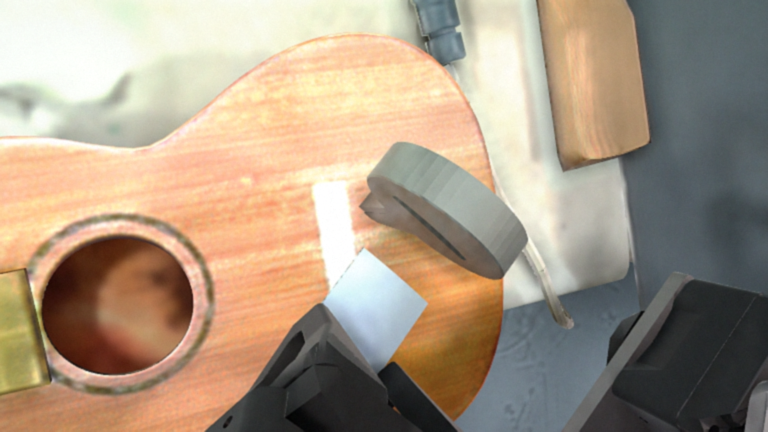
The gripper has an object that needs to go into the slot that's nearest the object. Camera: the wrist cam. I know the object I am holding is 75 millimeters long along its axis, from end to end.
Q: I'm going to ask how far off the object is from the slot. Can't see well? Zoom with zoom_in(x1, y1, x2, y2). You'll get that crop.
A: zoom_in(300, 120, 510, 330)
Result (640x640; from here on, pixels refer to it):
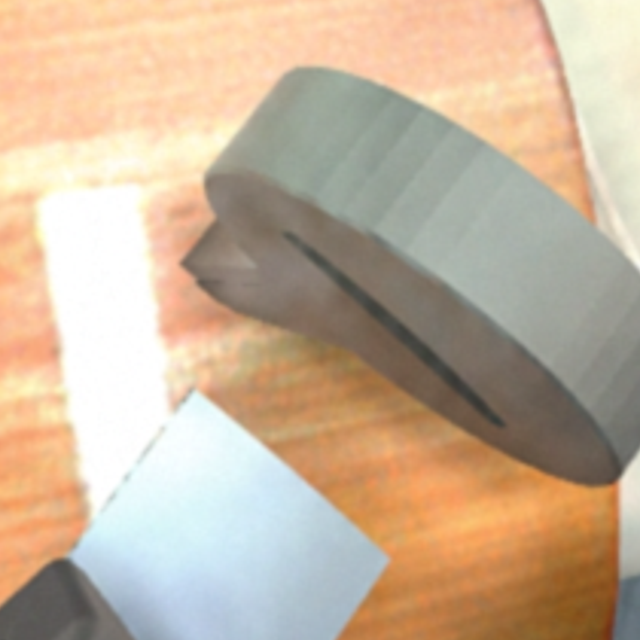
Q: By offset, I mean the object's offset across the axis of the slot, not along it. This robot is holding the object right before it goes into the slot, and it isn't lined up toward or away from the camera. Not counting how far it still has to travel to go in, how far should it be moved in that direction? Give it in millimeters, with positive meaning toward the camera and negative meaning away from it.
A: +6.1 mm
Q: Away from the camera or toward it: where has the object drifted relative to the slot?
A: Away from it
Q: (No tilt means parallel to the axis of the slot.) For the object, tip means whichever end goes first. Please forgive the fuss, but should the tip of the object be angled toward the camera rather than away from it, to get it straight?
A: Yes
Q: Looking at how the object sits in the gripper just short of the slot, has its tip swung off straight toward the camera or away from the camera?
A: Its tip has swung 4° away from the camera.
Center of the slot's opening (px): (402, 333)
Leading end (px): (294, 475)
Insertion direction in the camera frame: [0.60, -0.78, 0.18]
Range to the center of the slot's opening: 21.8 cm
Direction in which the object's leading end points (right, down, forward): [0.58, -0.77, 0.25]
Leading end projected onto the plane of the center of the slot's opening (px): (396, 341)
